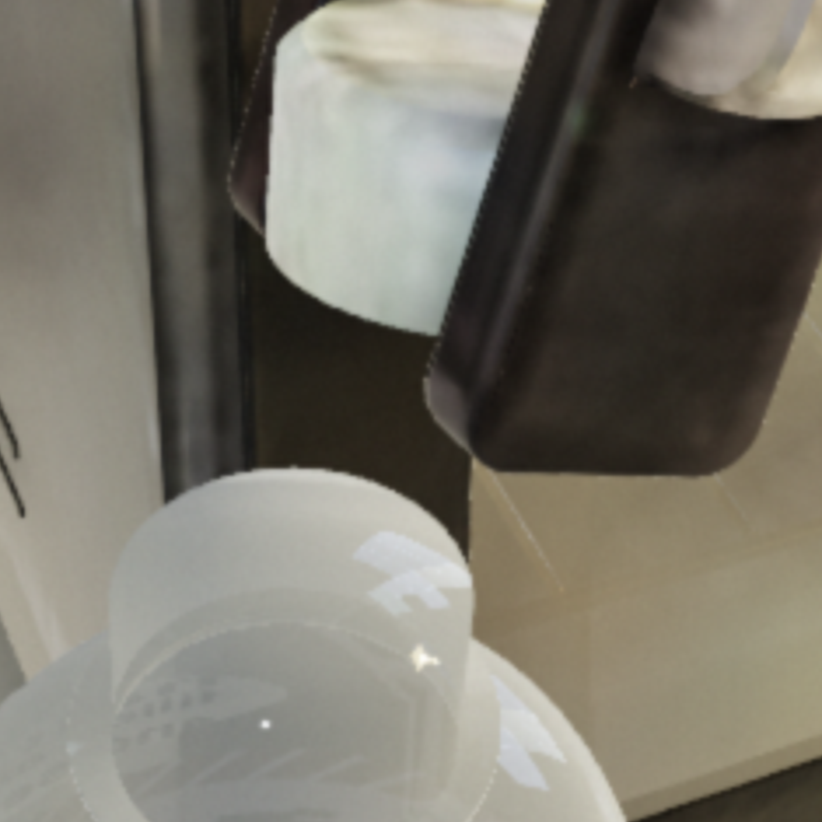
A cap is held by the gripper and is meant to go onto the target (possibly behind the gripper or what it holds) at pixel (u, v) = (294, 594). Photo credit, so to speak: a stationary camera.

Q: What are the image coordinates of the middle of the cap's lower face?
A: [474, 249]

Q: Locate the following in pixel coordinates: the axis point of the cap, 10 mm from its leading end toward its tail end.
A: [488, 108]

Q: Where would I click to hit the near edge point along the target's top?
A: [278, 736]

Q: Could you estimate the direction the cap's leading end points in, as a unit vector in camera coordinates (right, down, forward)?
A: [-0.14, 0.89, 0.44]

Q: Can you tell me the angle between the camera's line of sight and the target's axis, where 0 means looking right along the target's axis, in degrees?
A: 42.3°

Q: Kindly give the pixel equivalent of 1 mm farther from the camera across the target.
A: 11.1

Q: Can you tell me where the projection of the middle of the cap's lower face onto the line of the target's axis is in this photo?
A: [304, 368]

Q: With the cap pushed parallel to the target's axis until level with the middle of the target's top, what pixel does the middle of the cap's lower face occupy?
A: [451, 469]

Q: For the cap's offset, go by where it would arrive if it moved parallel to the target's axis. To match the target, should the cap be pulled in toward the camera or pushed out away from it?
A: Pulled in

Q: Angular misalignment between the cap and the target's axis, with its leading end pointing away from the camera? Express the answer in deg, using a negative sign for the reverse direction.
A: -15.0

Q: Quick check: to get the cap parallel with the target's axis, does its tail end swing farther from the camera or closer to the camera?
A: Closer

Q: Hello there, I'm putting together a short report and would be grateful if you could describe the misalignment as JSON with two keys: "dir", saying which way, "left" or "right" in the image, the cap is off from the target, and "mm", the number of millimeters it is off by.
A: {"dir": "right", "mm": 10.1}
